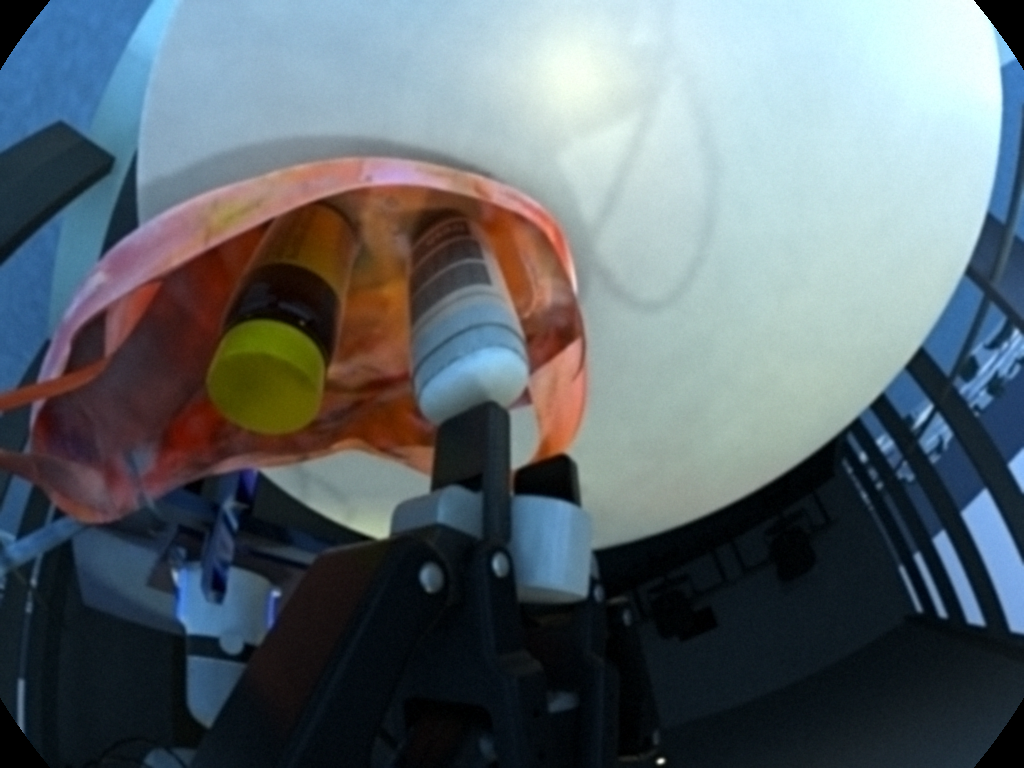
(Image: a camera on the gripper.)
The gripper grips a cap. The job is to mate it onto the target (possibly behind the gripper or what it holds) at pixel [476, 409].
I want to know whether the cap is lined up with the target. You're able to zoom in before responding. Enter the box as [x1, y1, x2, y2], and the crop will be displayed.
[340, 360, 640, 660]
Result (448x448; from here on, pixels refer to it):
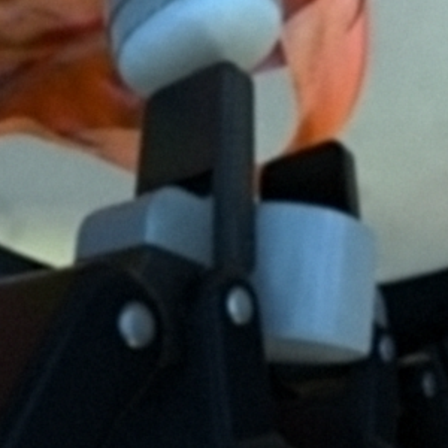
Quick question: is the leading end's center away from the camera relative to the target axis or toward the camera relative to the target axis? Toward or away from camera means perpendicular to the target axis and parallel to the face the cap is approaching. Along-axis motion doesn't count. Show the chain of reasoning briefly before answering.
Leading end at (257, 236), target at (204, 74)
Gap along the axis ≈ 38.1 mm
Pushed straight on, it lands at (221, 76)
Its miss has a component of 5.4 px away from the camera
Scale that way ≈ 2.92 px/mm
Offset = 5.4 / 2.92 = 1.8 mm
So: Away
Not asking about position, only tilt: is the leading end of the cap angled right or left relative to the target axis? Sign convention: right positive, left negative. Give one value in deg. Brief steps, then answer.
Leading end at (257, 236)
10 mm back along its center line: (250, 289)
If it were straight, that would be at (269, 287)
The difference has a component of 19.0 px left
At about 5.74 px/mm, that's 19.0 / 5.74 = 3.3 mm
Its back end leans asin(3.3 / 10) = 19° that way, so its leading end points right
So: 19
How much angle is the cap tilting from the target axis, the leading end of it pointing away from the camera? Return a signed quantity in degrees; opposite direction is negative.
-6
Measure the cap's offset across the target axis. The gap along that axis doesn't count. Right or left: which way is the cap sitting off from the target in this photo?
right
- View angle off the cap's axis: 73 deg
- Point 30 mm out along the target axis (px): (229, 197)
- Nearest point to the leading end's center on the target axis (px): (237, 237)
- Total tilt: 20 deg
